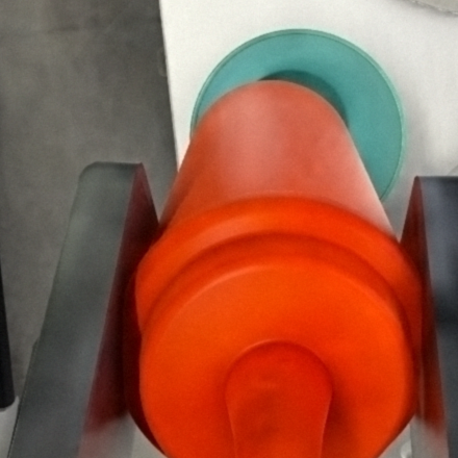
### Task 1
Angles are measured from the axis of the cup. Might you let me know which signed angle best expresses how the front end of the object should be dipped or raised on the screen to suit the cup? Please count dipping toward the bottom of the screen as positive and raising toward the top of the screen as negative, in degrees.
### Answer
+10°
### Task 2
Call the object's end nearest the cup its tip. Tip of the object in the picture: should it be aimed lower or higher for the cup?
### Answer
lower
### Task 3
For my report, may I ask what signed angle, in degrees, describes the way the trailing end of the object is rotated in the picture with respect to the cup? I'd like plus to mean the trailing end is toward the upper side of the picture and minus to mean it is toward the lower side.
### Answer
-10°
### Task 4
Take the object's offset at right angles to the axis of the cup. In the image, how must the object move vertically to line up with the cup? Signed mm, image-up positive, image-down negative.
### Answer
+4.3 mm
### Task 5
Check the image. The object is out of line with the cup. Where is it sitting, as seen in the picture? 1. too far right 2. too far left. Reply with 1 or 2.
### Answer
2
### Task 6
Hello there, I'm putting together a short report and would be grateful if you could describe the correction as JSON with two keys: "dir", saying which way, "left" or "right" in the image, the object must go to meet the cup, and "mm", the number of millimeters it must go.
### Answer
{"dir": "right", "mm": 6.2}
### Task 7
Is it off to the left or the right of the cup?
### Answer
left
